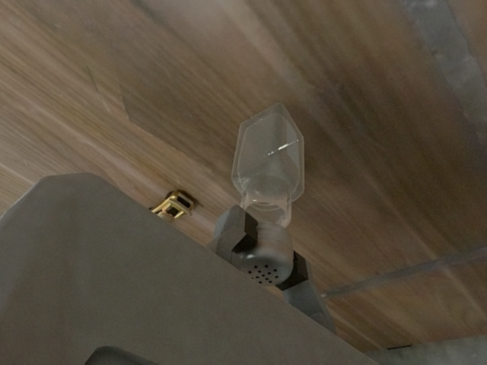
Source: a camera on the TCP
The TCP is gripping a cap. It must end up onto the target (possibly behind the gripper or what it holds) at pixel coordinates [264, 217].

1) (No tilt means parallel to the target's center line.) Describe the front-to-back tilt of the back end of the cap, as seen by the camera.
Leaning toward the camera
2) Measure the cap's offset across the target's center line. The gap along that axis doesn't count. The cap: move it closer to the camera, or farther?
Closer
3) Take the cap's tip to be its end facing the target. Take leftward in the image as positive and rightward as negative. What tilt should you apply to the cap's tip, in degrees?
-3°
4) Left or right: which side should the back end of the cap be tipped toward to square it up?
Left
